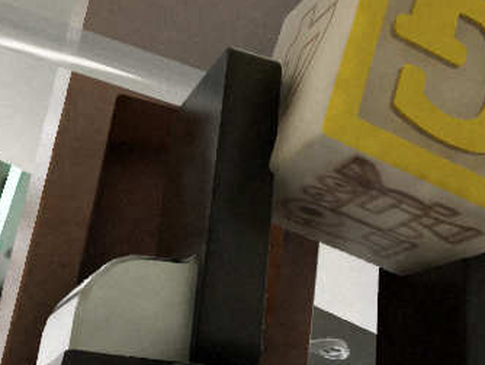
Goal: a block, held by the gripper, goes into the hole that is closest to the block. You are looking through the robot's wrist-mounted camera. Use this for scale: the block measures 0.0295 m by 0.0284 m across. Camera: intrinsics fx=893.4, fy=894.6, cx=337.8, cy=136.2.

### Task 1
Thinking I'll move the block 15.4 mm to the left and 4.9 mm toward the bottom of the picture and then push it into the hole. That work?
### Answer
No. Tilt the block's back end 4 degrees toward the top of the picture, pivoting on its leading end. Roll it 9 degrees anticlockwise, as seen from its back end. Then make that move, and guide it straight in.

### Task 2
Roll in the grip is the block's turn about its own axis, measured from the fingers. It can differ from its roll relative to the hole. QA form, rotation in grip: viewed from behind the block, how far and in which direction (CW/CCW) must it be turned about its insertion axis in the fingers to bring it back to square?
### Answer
11° CCW

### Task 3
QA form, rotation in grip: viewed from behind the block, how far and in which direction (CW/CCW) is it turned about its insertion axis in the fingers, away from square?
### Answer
11° CW
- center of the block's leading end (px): (344, 146)
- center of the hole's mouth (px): (194, 207)
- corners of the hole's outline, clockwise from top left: (117, 92), (294, 140), (273, 324), (75, 286)
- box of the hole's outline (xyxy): [75, 92, 294, 324]
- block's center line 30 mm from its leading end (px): (464, 70)
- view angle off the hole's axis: 24 degrees
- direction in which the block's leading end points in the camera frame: [-0.44, 0.29, 0.85]
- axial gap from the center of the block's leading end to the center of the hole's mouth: 20.0 mm
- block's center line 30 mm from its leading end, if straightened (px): (459, 52)
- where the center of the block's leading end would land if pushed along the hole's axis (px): (290, 191)
